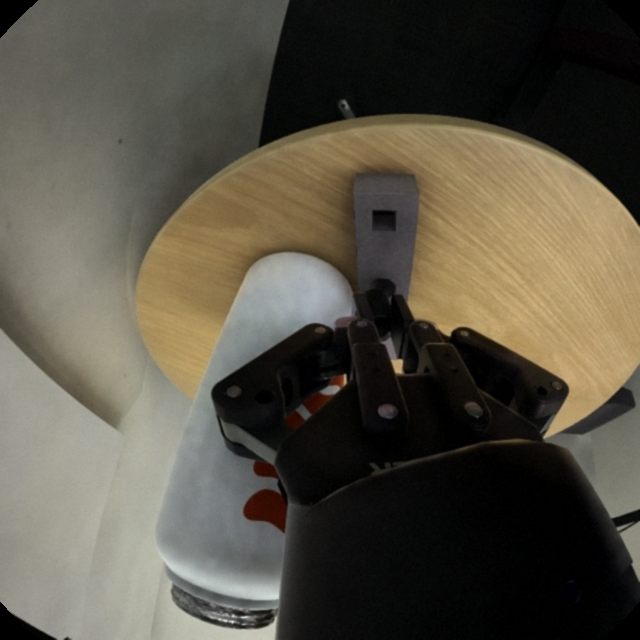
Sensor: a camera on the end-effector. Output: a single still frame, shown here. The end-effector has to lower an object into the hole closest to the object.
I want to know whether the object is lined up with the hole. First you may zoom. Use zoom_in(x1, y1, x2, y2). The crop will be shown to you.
zoom_in(340, 270, 440, 370)
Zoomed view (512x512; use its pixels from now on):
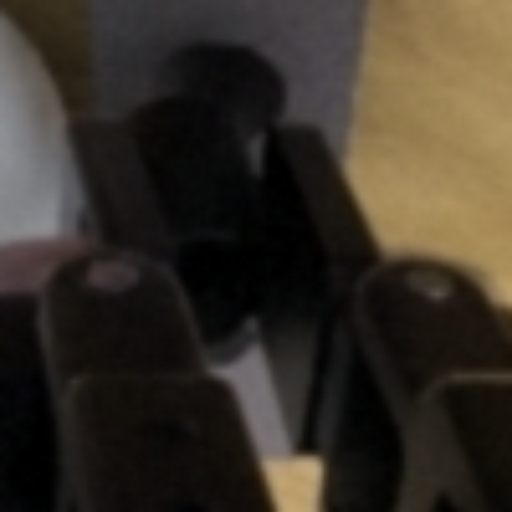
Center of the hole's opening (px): [214, 96]
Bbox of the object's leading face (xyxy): [114, 92, 244, 182]
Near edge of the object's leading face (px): [180, 91]
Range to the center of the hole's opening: 18.8 cm
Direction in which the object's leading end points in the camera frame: [0.03, -0.77, 0.64]
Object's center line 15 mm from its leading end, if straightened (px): [175, 234]
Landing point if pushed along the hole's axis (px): [181, 87]
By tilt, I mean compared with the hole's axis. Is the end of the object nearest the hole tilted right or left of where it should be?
left
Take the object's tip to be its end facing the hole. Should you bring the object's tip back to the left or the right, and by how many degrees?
The right, 7°
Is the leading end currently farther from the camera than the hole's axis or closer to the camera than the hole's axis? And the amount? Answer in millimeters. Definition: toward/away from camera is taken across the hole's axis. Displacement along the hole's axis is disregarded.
1.4 mm closer
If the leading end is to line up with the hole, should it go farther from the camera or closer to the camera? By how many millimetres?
1.4 mm farther
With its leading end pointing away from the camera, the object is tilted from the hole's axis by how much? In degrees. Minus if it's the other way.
0
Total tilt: 7 degrees
